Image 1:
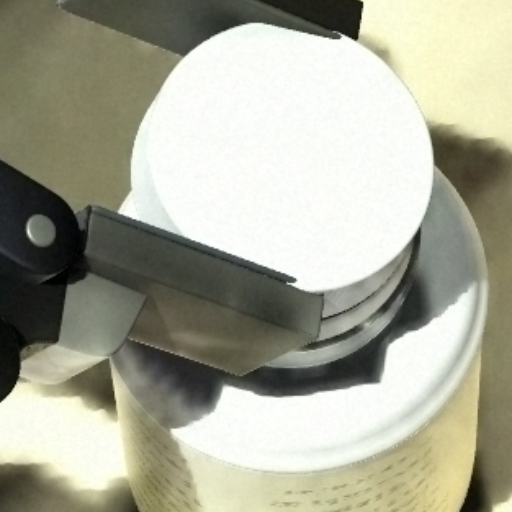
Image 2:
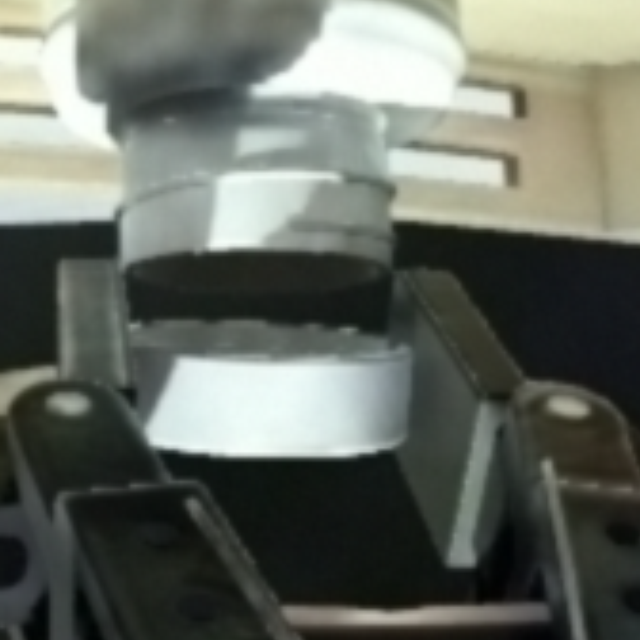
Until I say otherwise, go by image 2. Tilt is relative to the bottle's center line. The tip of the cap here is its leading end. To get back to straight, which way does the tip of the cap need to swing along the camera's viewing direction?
Away from the camera

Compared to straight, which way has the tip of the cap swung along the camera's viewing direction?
Toward the camera

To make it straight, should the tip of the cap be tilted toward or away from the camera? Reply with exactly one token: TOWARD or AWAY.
AWAY

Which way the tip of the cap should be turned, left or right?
It should be turned to the left.

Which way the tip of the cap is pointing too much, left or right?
It points too much to the right.

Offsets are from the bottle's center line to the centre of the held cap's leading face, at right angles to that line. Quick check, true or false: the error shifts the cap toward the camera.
True
